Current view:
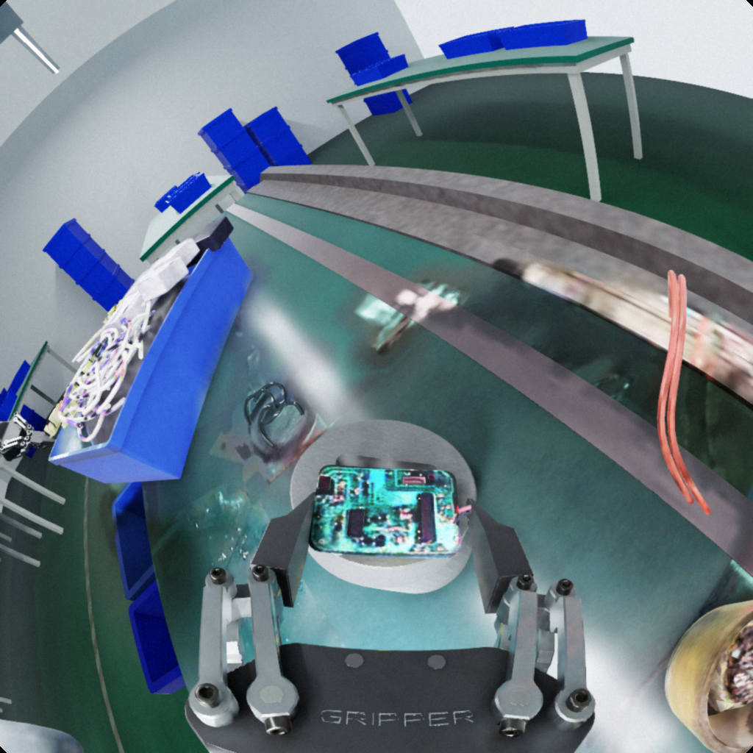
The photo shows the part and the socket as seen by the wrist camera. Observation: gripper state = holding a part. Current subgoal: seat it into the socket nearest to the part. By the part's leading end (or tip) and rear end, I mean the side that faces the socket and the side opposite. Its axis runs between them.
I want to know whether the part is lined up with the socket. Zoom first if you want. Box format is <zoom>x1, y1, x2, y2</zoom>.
<zoom>280, 390, 570, 680</zoom>
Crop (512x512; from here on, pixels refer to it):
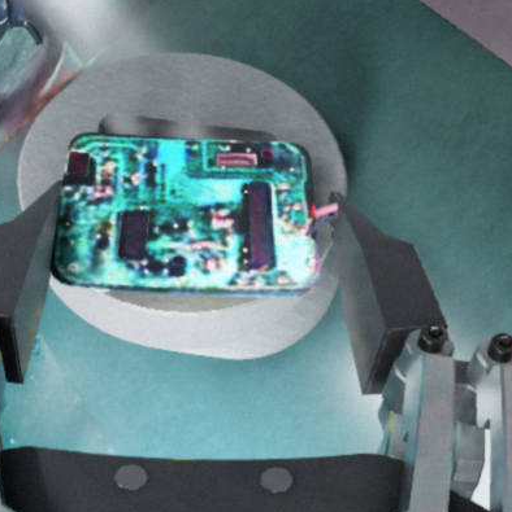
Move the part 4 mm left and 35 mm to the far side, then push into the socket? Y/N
No. Swing the part's rear end 7 deg to the far side, pivoting on its leading end. Then make that move, and slide it straight in.
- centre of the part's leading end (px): [188, 249]
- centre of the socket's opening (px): [183, 163]
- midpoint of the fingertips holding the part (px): [196, 189]
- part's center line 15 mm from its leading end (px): [190, 227]
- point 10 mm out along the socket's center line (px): [185, 143]
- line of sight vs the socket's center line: 37 deg
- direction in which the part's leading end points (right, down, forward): [-0.02, 0.73, 0.68]
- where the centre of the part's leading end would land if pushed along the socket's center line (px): [186, 261]
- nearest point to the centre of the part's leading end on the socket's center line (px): [184, 149]
